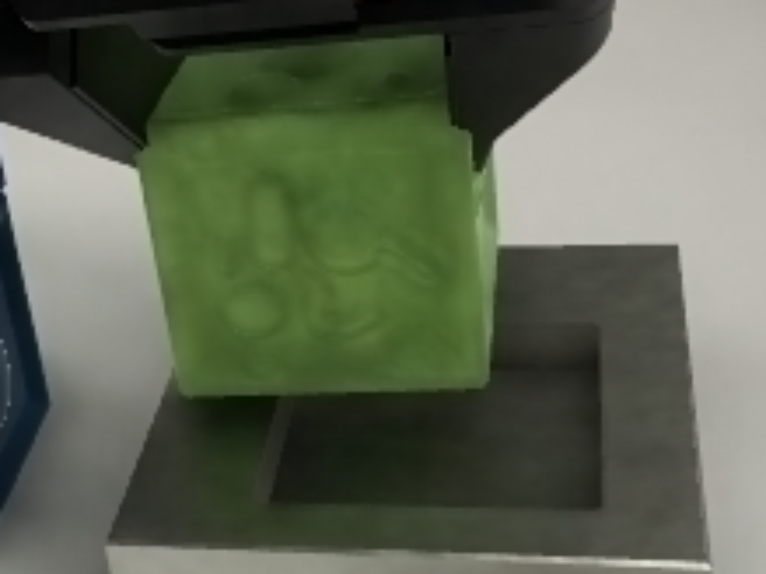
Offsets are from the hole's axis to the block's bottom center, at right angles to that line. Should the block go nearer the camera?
Yes
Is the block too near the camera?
No
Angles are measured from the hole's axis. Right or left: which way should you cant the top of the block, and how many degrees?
Right, 2 degrees
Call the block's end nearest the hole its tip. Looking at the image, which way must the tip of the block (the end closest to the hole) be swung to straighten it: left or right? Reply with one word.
left
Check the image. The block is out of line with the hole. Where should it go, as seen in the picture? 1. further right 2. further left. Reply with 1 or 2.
1
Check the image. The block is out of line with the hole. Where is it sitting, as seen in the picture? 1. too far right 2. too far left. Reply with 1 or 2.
2
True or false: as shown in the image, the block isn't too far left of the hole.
False
